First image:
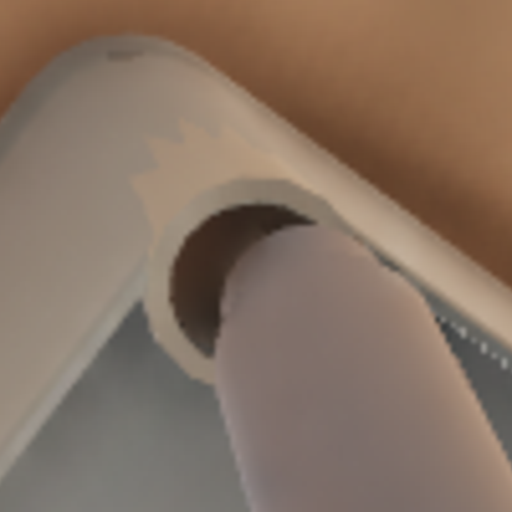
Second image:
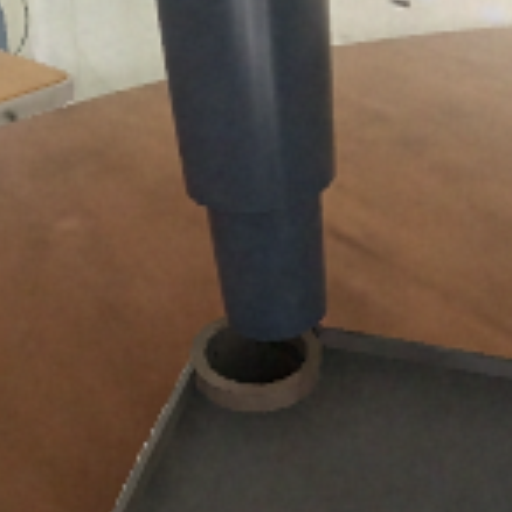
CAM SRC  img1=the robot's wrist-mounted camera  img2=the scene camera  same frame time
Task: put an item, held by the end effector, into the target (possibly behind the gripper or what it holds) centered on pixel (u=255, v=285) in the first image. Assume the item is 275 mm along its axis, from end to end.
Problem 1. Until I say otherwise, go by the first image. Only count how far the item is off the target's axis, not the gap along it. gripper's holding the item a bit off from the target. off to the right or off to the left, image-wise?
to the right
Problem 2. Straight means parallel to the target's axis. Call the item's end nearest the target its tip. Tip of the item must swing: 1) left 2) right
1
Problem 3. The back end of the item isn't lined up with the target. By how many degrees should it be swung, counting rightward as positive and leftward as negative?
+7°
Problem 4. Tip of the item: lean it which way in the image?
Left
